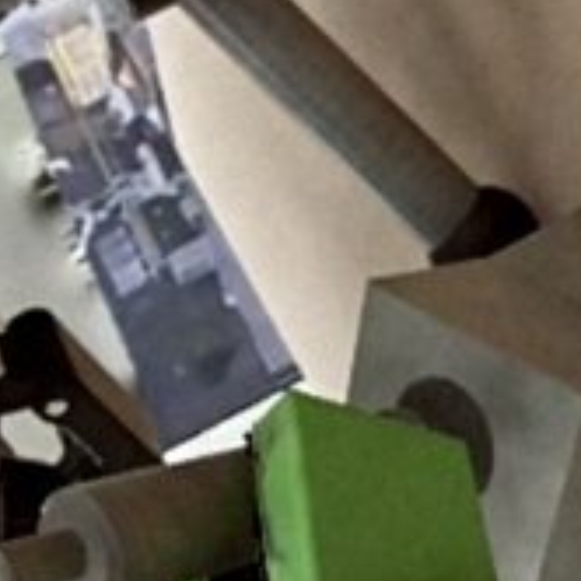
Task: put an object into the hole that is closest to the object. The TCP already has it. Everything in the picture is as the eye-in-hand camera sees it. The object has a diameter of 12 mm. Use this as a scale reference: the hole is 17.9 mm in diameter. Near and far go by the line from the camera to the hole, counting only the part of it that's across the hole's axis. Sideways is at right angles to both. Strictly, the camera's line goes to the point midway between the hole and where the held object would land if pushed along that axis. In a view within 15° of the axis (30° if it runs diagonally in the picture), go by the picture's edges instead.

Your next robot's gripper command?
Swing the object's back end 9.2° away from the camera, pivoting on its leading end. Move the object 0.3 cm away from the camera. Then push it straight in.
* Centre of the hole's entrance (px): (441, 443)
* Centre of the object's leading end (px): (446, 441)
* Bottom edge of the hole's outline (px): (463, 508)
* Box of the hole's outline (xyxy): [392, 375, 494, 509]
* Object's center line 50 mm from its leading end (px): (152, 531)
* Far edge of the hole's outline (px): (397, 457)
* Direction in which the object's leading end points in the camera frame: [0.60, -0.02, 0.80]
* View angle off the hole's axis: 45.4°
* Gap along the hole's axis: 0.2 cm
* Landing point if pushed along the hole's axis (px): (456, 438)
